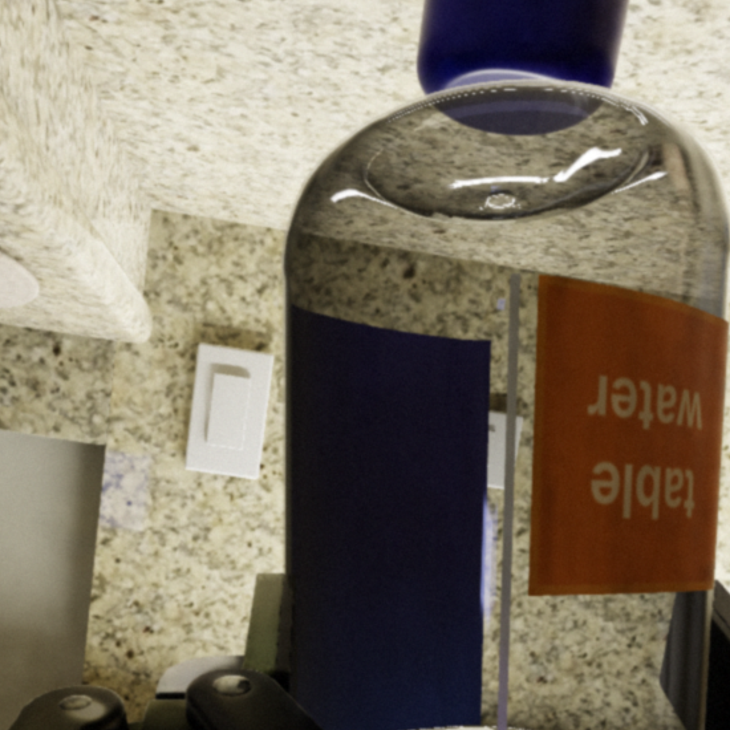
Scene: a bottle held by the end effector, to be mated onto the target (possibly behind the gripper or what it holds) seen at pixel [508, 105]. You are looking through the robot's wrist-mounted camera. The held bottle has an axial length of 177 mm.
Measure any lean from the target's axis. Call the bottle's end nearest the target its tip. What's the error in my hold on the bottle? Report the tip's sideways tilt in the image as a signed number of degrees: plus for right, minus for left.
-8°
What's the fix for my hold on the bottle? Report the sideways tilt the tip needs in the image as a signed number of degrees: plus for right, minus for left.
8°
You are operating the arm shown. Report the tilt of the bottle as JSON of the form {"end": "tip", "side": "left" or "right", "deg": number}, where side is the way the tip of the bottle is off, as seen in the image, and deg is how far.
{"end": "tip", "side": "left", "deg": 8}
